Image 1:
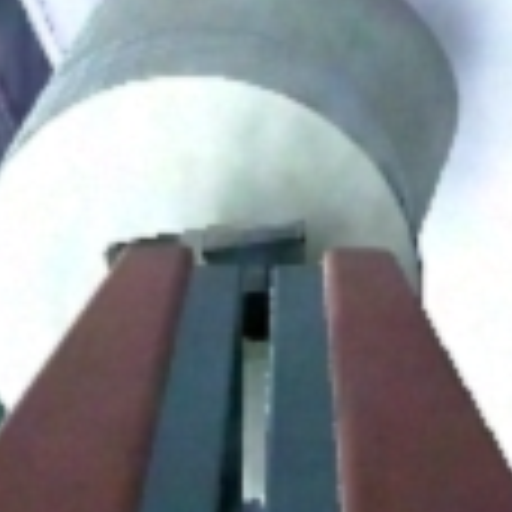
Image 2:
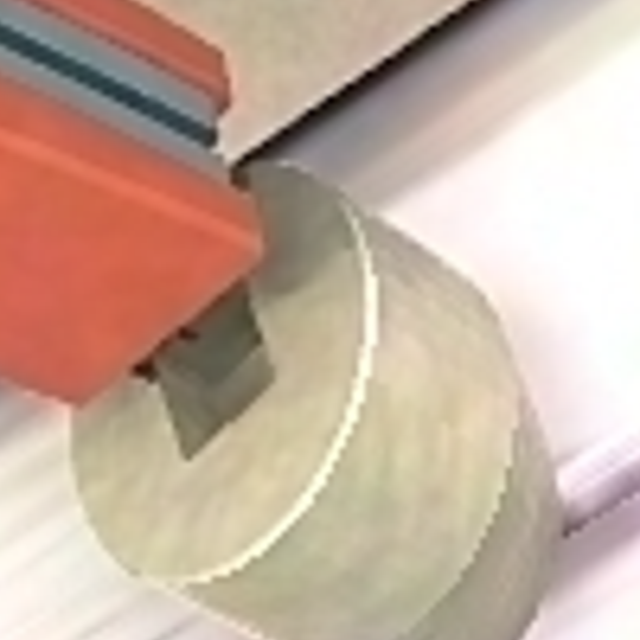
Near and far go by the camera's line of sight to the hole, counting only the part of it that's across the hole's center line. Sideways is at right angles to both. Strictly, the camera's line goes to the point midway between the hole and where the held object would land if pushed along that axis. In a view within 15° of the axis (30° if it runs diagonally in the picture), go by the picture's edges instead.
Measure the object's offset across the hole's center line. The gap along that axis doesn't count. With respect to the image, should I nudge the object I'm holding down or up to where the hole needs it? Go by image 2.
down
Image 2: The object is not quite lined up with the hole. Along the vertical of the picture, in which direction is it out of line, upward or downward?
Upward
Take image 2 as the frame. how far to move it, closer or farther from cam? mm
closer, 5 mm
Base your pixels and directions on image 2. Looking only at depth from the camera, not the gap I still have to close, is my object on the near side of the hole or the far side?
It's on the far side.
